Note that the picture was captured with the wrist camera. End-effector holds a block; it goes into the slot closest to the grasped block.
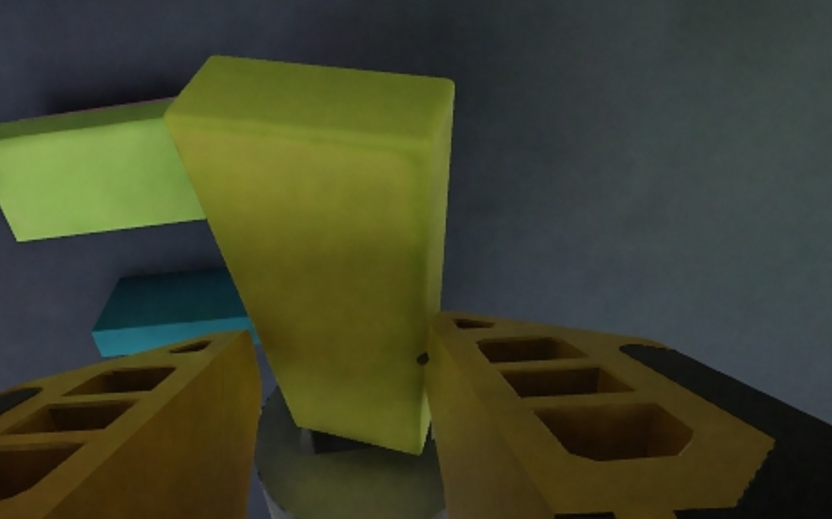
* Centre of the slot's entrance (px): (366, 423)
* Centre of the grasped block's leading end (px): (364, 417)
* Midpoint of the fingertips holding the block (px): (341, 354)
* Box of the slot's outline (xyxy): [298, 393, 434, 455]
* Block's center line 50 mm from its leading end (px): (344, 306)
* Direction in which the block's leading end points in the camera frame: [0.11, 0.64, 0.76]
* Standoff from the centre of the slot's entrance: 7.4 mm
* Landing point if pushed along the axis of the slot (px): (367, 438)
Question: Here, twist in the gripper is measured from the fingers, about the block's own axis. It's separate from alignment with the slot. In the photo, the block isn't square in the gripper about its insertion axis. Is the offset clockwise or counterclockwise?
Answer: Clockwise
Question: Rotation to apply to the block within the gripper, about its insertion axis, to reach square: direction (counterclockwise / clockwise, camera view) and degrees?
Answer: counterclockwise, 19°
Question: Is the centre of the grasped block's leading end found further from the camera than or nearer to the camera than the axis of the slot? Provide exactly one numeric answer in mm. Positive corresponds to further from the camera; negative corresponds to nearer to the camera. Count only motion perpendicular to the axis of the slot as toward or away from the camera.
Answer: -4.4
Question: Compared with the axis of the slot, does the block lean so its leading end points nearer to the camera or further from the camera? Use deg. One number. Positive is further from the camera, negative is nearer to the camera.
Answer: 19
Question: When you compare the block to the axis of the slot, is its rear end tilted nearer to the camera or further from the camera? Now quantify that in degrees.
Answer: Nearer, 19°
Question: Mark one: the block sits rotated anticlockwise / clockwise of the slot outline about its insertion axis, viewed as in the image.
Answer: clockwise
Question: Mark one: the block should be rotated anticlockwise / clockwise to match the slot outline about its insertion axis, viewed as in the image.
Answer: anticlockwise
